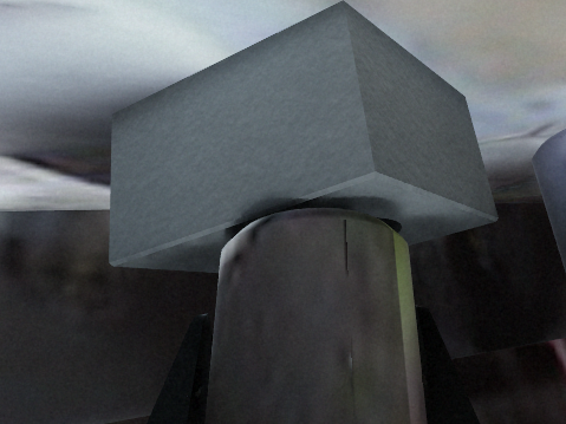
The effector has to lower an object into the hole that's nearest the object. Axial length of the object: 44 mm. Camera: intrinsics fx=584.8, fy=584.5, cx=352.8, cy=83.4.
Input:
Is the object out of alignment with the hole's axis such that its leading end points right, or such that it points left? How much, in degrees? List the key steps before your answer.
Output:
Leading end at (315,240)
20 mm back along its center line: (314,398)
If it were straight, that would be at (335,397)
The difference has a component of 20.6 px left
At about 8.11 px/mm, that's 20.6 / 8.11 = 2.5 mm
Its tail end leans asin(2.5 / 20) = 7° that way, so its leading end points right
Answer: Right, 7°
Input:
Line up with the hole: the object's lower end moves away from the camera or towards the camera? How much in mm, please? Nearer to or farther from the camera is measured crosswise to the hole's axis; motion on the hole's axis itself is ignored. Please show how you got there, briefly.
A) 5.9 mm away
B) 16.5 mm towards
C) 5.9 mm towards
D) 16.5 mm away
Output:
Leading end at (315,240), hole at (312,243)
Gap along the axis ≈ 2.9 mm
Pushed straight in, it lands at (312,219)
Its miss has a component of 23.6 px towards the camera
Scale that way ≈ 1.43 px/mm
Offset = 23.6 / 1.43 = 16.5 mm
Answer: D
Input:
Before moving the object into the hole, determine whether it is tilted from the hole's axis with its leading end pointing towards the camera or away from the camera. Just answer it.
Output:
Away
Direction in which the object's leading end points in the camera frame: [-0.04, -0.80, 0.60]
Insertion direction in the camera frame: [-0.16, -0.88, 0.44]
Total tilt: 13°
